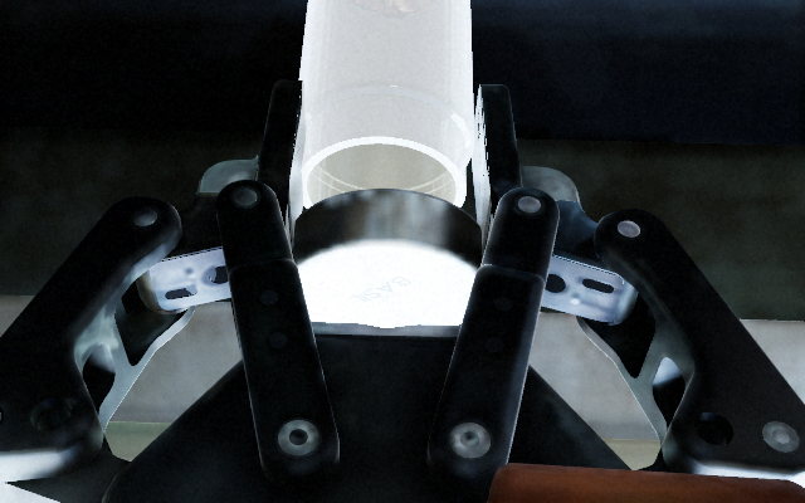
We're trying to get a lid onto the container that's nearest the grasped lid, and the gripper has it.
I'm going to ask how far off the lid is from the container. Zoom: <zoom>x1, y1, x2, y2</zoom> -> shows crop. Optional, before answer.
<zoom>220, 40, 520, 340</zoom>
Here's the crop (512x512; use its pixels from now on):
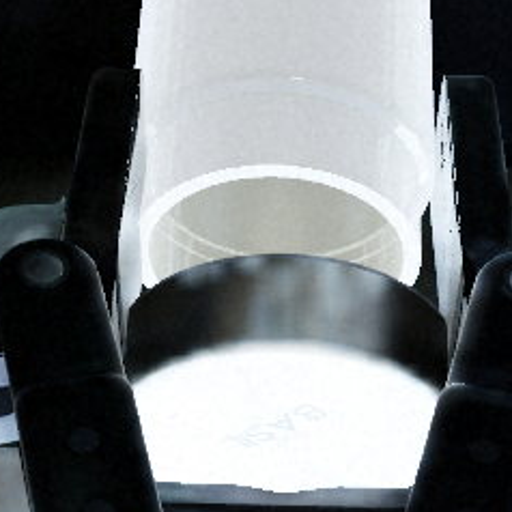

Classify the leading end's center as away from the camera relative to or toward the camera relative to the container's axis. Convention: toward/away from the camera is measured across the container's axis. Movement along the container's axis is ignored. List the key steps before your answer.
Leading end at (285, 348), container at (276, 259)
Gap along the axis ≈ 10.9 mm
Pushed straight on, it lands at (288, 281)
Its miss has a component of 20.5 px away from the camera
Scale that way ≈ 4.48 px/mm
Offset = 20.5 / 4.48 = 4.6 mm
Answer: away

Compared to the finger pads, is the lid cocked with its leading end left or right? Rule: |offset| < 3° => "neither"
neither

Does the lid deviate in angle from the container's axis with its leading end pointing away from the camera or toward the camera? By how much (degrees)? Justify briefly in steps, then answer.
Leading end at (285, 348)
10 mm back along its center line: (283, 414)
If it were straight, that would be at (283, 413)
The difference has a component of 1.7 px away from the camera
At about 4.08 px/mm, that's 1.7 / 4.08 = 0.4 mm
Its tail end leans asin(0.4 / 10) = 2° that way, so its leading end points toward the camera
Answer: toward, 2°

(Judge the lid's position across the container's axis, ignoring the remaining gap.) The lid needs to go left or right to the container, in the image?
Left

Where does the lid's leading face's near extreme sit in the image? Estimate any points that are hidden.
(291, 251)

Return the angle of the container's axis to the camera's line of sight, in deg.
53°

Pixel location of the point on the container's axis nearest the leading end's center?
(272, 327)
